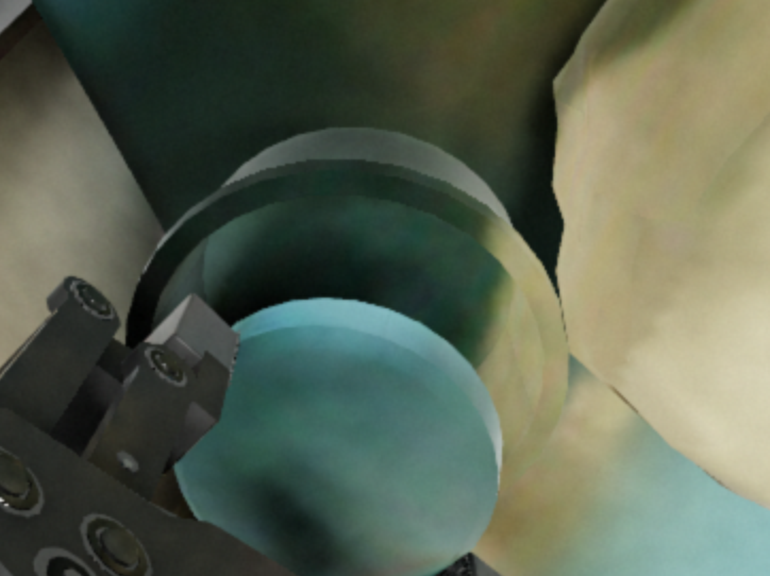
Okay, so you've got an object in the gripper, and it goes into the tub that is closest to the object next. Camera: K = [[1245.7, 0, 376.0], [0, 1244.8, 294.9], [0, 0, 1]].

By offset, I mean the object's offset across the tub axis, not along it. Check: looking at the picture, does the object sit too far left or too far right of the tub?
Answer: Too far right

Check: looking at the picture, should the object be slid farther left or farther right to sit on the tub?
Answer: Farther left

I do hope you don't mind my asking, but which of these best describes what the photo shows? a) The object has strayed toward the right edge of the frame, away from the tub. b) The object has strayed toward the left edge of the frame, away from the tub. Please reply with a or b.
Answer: a

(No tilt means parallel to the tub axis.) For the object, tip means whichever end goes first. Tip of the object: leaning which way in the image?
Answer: Right

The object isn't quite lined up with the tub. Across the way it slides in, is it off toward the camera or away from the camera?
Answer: toward
